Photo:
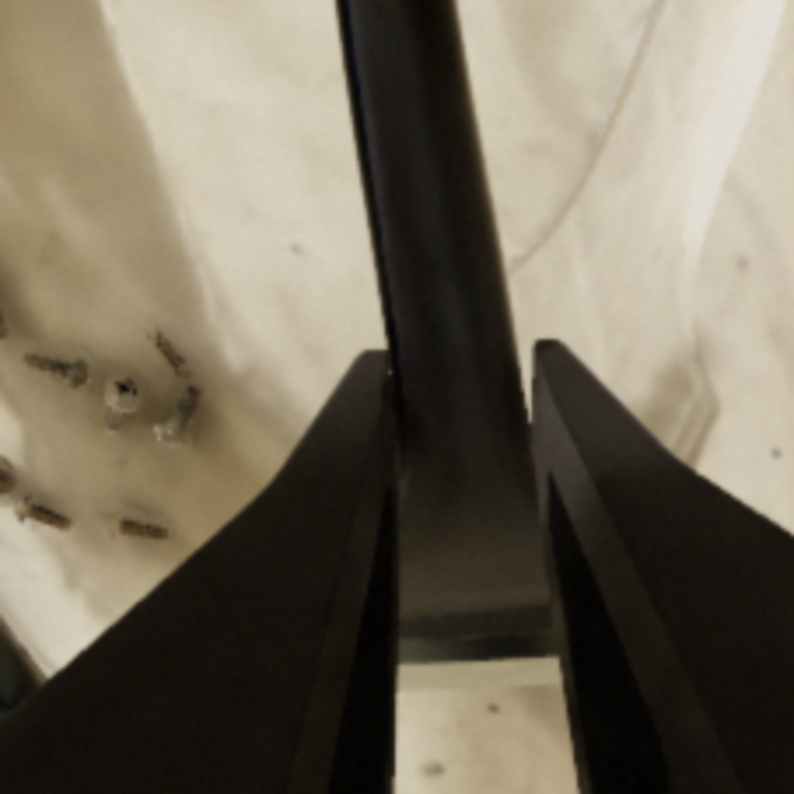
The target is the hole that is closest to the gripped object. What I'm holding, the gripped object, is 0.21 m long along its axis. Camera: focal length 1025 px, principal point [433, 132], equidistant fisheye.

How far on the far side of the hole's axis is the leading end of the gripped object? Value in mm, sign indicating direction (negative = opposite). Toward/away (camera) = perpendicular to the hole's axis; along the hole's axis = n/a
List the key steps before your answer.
Leading end at [503, 629], hole at [542, 623]
Gap along the axis ≈ 1.5 mm
Pushed straight in, it lands at [503, 631]
Its miss has a component of 12.5 px closer to the camera
Scale that way ≈ 4.92 px/mm
Offset = 12.5 / 4.92 = 2.5 mm
Answer: -2.5

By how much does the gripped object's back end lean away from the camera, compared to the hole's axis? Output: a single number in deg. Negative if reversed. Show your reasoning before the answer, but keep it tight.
If it were straight, the gripped object would be seen about 16° from end-on
It's seen about 16° from end-on
Its back end leans 16 - 16 = 0°
Answer: 0

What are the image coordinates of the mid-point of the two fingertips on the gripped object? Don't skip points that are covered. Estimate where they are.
[461, 386]

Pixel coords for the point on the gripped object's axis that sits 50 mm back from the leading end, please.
[486, 538]

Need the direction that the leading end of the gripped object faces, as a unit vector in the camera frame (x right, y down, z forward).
[0.11, 0.68, 0.72]

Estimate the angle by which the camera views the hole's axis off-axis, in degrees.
17 degrees

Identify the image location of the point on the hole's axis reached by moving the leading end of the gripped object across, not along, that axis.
[542, 621]

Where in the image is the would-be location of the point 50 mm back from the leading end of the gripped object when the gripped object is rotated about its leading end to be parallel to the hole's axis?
[510, 535]
